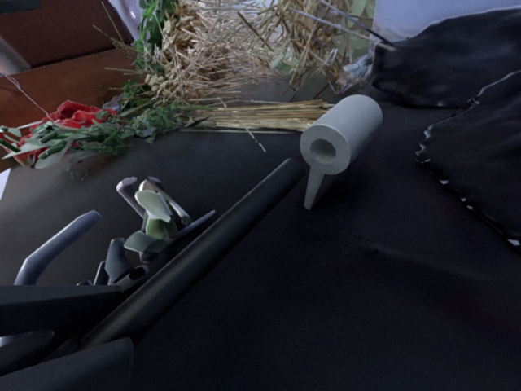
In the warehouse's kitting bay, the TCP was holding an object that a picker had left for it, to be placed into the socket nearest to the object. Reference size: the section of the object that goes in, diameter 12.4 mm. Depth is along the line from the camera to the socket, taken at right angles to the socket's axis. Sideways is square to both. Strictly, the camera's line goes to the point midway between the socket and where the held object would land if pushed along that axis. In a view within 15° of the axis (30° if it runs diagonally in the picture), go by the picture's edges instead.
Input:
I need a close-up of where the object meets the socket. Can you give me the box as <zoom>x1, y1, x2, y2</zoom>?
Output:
<zoom>220, 120, 370, 270</zoom>
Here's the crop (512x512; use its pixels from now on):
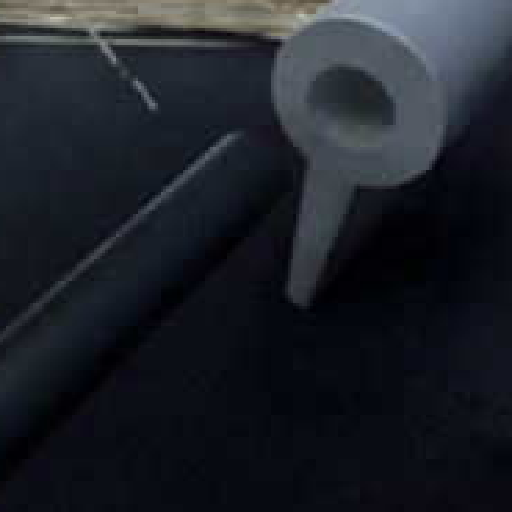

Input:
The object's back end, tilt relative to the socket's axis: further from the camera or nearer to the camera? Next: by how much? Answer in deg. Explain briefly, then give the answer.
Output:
If it were straight, the object would be seen about 54° from end-on
It's seen about 53° from end-on
Its back end leans 54 - 53 = 1° nearer to the camera, so its leading end points further from the camera
So: 1° nearer

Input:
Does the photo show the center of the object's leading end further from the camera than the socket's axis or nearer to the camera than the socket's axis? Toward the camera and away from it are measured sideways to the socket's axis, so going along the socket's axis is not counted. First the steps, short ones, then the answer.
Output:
Leading end at (255, 168), socket at (349, 110)
Gap along the axis ≈ 11.5 mm
Pushed straight in, it lands at (302, 125)
Its miss has a component of 43.9 px further from the camera
Scale that way ≈ 5.25 px/mm
Offset = 43.9 / 5.25 = 8.4 mm
So: Further

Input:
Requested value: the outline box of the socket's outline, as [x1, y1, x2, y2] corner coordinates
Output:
[307, 65, 395, 151]

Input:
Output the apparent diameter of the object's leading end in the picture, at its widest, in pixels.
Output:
86

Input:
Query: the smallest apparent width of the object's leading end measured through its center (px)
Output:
53

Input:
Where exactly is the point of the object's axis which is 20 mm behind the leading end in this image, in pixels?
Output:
(161, 256)

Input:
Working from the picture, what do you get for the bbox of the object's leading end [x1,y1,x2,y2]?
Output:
[222, 131, 292, 203]

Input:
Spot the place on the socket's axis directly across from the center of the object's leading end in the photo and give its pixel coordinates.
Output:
(299, 157)

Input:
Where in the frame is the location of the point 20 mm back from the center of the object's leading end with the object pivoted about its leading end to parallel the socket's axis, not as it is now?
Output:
(161, 256)
